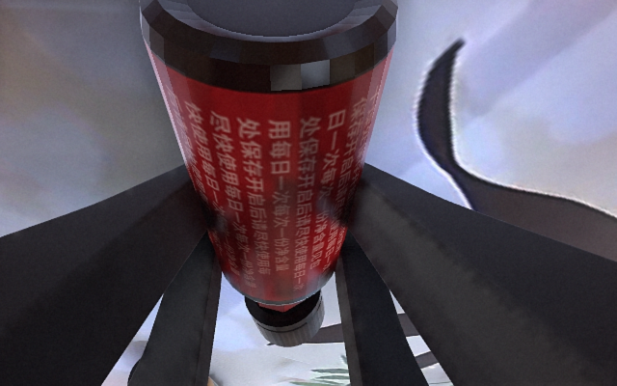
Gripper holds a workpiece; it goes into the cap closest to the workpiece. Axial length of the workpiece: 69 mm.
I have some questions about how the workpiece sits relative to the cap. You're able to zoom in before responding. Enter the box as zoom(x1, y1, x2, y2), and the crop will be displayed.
zoom(150, 130, 390, 370)
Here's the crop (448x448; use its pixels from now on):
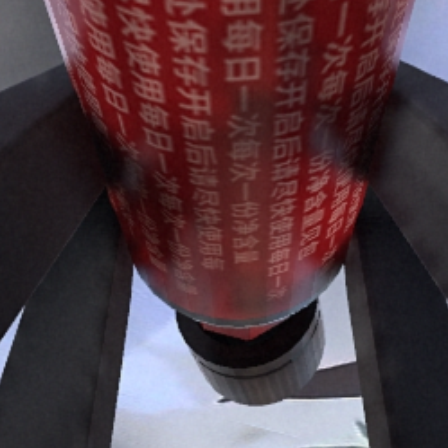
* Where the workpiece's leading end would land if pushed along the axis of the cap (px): (246, 294)
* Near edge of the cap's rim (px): (261, 342)
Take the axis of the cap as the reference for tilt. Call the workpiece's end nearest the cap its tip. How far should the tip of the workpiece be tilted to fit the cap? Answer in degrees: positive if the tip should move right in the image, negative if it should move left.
+6.8°
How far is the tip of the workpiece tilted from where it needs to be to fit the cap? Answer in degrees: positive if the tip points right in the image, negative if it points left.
-6.8°
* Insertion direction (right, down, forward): [0.11, 0.67, 0.74]
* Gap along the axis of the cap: 0.0033 m
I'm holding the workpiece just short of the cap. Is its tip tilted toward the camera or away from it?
Away from the camera.
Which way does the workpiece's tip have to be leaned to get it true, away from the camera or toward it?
Toward
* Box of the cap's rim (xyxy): [190, 244, 299, 345]
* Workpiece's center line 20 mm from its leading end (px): (240, 206)
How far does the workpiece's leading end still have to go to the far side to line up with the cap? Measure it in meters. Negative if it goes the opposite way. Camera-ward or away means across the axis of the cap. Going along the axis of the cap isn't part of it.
0.0004
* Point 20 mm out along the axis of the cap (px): (216, 207)
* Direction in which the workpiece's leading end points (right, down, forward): [-0.05, 0.60, 0.80]
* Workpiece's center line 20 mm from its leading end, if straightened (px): (212, 193)
